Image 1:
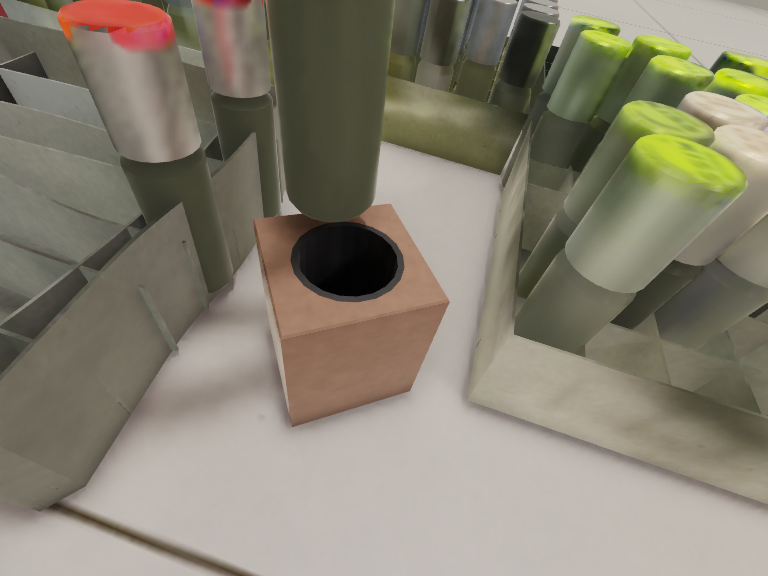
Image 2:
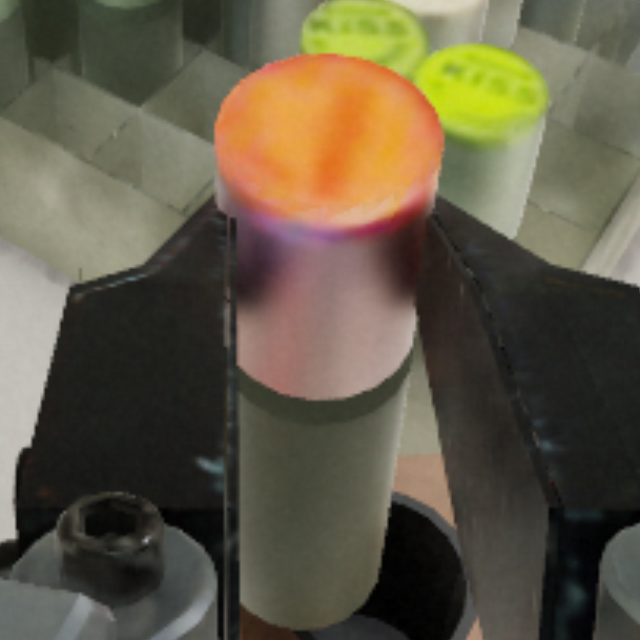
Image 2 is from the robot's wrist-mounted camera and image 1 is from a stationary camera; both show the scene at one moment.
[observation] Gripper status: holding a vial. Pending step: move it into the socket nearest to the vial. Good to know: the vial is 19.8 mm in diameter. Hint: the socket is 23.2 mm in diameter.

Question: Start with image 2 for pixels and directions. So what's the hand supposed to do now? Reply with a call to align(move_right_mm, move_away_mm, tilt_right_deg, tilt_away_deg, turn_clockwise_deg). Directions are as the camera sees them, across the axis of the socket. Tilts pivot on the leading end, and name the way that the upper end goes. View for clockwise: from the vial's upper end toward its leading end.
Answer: align(10.0, 4.3, 1, 2, 0)
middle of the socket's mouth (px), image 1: (348, 258)
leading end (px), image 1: (331, 198)
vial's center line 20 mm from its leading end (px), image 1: (331, 109)
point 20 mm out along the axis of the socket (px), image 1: (356, 184)
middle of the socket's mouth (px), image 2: (376, 579)
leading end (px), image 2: (299, 558)
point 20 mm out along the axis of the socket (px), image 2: (392, 496)
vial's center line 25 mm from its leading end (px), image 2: (306, 452)
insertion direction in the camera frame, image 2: [-0.01, 0.74, 0.67]
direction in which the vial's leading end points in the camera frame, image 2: [0.01, 0.72, 0.69]
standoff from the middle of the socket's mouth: 9.2 mm
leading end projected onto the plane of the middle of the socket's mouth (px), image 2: (295, 594)
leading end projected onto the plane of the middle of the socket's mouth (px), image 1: (330, 229)
